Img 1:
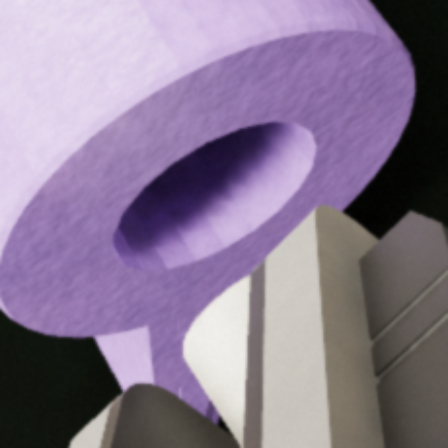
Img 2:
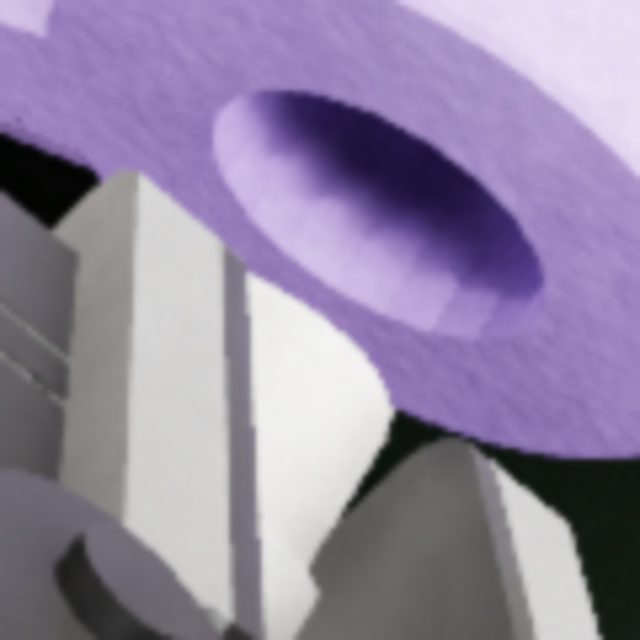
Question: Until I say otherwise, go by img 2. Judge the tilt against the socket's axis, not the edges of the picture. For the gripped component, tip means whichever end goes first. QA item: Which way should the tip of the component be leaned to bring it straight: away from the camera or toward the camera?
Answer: The tip should be leaned 1.6° away from the camera.
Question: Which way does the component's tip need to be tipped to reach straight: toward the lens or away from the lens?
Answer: Away from the lens, by 1.6°.
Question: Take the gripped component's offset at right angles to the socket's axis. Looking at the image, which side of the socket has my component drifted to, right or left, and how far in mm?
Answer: Left, 1.3 mm
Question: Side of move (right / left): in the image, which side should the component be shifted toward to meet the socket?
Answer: Right
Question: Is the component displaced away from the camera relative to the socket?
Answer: No
